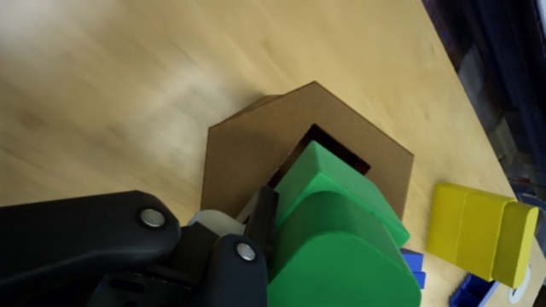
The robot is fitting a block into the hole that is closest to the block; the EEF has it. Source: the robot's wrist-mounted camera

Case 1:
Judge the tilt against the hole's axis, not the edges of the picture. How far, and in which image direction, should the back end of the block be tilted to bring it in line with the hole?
4° to the left
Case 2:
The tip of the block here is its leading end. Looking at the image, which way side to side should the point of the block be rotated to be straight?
Right
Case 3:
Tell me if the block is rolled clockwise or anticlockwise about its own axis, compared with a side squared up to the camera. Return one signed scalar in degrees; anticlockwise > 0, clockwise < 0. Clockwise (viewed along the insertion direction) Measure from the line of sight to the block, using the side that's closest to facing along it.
-35
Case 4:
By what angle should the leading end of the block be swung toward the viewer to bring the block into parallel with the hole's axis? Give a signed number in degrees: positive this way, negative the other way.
-9
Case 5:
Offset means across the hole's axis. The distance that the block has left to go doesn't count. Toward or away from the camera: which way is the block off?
Away from the camera
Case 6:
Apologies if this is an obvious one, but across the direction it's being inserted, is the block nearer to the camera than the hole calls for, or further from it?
further
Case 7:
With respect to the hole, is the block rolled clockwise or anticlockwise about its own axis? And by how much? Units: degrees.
anticlockwise, 1 degree
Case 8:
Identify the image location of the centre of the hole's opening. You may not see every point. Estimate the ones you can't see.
(298, 198)
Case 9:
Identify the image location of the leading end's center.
(296, 219)
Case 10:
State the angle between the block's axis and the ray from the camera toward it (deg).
28 degrees
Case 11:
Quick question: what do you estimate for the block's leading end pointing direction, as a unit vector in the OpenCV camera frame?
[0.10, -0.26, 0.96]
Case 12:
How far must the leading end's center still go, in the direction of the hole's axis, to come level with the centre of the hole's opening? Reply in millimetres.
Can't tell exactly from nearly end-on: roughly 6 to 20 mm. A side view would settle it.
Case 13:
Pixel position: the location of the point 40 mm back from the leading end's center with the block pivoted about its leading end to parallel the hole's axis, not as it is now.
(289, 265)
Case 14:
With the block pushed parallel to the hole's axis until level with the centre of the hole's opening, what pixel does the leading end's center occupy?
(298, 210)
